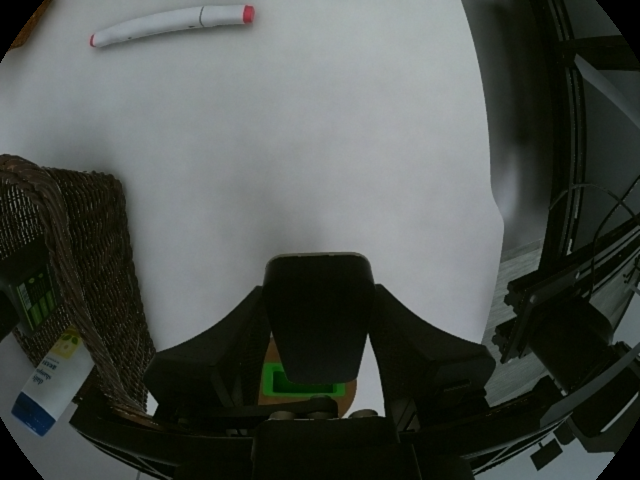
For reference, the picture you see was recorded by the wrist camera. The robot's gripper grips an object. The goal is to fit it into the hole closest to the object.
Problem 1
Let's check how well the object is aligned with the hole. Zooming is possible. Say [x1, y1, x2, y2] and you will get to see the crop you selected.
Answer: [200, 170, 440, 410]
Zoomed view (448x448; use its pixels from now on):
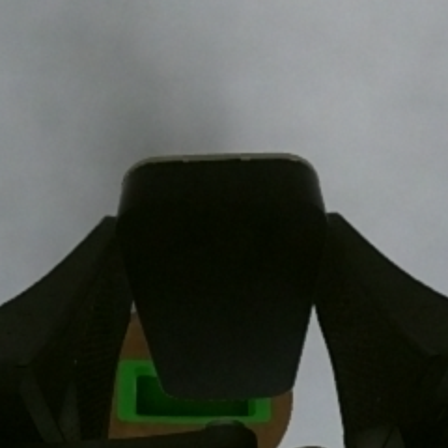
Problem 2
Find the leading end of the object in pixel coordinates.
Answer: [227, 381]
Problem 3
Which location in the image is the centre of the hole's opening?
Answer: [194, 392]
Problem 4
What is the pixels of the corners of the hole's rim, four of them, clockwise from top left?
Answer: [134, 366], [253, 368], [256, 416], [132, 414]
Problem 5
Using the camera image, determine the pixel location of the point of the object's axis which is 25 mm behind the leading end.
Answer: [226, 353]
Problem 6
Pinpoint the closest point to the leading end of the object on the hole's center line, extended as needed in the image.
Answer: [198, 380]
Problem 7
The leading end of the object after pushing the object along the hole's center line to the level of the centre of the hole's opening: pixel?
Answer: [220, 393]
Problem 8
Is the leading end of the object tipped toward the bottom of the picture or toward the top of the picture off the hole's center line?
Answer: Down
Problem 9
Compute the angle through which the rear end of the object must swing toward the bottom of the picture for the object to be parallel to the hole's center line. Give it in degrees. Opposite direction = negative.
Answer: 12
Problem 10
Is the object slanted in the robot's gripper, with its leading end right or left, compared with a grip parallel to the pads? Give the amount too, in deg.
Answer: Right, 1 deg
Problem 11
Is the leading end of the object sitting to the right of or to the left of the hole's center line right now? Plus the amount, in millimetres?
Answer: Right, 12 mm
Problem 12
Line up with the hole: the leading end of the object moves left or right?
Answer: Left
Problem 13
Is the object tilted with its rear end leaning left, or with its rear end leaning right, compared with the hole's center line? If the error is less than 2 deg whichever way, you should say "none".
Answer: Left
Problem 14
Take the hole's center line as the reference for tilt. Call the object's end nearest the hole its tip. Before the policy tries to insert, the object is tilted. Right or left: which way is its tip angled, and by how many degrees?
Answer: Right, 8 degrees
